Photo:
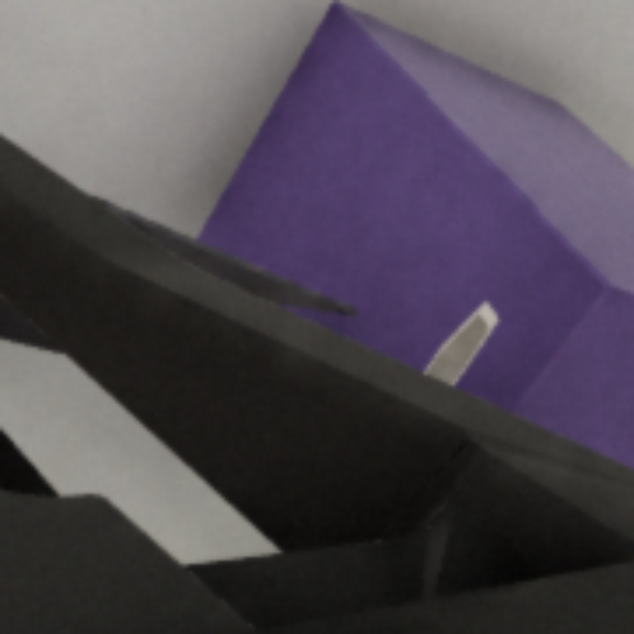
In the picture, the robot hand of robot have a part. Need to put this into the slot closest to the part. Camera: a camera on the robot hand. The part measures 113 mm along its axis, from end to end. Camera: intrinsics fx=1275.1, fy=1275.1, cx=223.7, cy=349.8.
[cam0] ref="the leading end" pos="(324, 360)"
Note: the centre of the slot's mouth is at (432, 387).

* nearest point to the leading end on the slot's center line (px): (388, 375)
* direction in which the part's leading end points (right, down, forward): [0.85, 0.28, 0.44]

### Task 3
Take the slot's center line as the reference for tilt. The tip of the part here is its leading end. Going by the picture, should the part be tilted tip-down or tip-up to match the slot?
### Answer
tip-up

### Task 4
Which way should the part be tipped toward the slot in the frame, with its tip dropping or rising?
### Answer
rising

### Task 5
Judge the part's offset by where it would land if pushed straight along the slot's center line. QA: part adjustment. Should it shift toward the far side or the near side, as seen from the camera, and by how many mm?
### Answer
Near side, 11 mm

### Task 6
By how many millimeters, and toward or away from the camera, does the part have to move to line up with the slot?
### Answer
11 mm toward the camera.

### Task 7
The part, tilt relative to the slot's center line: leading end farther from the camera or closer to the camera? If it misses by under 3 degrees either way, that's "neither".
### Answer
closer

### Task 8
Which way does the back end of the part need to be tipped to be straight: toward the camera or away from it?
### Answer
The back end needs to be tipped toward the camera.
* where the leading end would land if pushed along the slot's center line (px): (367, 372)
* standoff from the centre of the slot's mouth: 6 mm
